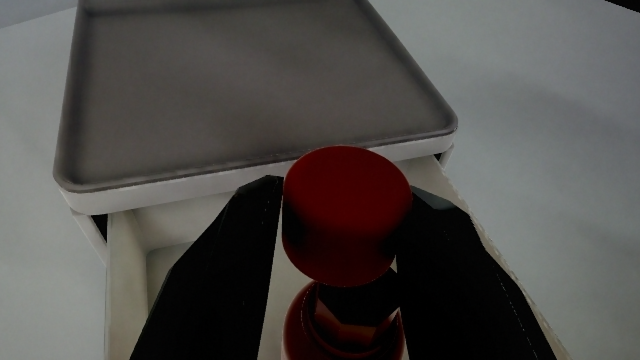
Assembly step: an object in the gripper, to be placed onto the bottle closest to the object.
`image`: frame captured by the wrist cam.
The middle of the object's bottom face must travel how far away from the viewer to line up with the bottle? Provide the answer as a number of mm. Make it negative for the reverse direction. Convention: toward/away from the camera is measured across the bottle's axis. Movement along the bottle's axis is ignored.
-2.7
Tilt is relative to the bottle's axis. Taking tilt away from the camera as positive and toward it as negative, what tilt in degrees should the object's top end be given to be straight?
-4.8°
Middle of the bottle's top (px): (359, 285)
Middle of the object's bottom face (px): (339, 237)
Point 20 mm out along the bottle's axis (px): (371, 248)
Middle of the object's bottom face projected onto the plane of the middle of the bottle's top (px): (332, 268)
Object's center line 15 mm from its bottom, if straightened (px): (346, 202)
